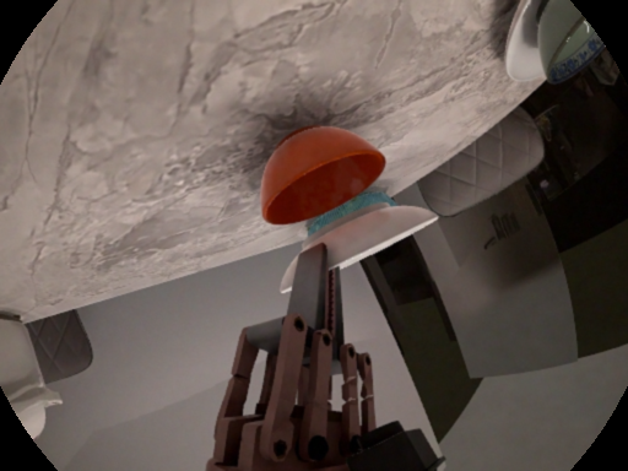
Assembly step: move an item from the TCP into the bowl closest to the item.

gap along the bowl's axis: 28.7 mm
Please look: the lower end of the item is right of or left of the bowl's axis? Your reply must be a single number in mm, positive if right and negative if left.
1.9
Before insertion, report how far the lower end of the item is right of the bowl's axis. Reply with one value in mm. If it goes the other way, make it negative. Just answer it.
1.9
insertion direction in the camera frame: [-0.41, -0.89, 0.19]
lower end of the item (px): (345, 226)
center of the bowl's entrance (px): (327, 193)
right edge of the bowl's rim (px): (383, 165)
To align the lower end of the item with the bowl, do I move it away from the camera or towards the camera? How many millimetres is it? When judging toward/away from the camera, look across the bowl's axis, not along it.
Hard to tell from this view: somewhere between 27.0 mm towards and 13.0 mm towards. I'd look again from closer, or from another side.
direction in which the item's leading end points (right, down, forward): [-0.41, -0.89, 0.19]
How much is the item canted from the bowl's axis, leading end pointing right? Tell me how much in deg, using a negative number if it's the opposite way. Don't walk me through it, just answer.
0.4
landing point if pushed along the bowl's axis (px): (332, 199)
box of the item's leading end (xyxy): [301, 202, 388, 247]
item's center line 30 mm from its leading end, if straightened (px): (360, 255)
